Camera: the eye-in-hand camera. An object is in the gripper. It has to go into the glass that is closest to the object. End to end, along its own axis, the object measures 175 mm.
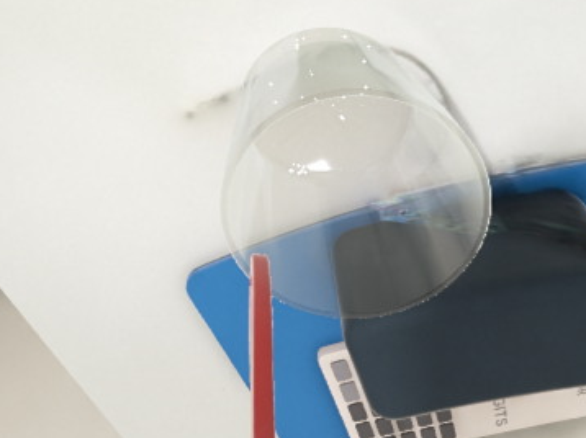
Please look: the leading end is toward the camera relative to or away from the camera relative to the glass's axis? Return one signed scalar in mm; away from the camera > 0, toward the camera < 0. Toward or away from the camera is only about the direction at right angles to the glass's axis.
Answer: 11.7
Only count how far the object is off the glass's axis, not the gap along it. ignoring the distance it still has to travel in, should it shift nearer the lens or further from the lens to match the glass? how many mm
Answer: nearer the lens, 11.7 mm
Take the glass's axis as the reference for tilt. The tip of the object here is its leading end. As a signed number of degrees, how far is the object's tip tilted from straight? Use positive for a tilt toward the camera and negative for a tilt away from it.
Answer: +2°
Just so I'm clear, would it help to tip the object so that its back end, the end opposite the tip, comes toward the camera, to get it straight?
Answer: Yes
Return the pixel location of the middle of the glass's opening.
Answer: (358, 214)
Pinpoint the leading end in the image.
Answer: (259, 257)
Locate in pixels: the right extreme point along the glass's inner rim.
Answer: (484, 211)
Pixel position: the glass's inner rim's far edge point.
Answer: (362, 314)
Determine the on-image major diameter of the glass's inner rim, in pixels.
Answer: 257 px
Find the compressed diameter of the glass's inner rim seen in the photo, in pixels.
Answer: 218 px
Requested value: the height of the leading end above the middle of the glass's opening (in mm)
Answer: 1.1 mm
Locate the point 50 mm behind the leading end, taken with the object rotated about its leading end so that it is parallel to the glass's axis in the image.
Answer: (257, 352)
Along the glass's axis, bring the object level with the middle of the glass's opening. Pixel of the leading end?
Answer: (259, 255)
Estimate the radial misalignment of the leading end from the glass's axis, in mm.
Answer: 33.8 mm
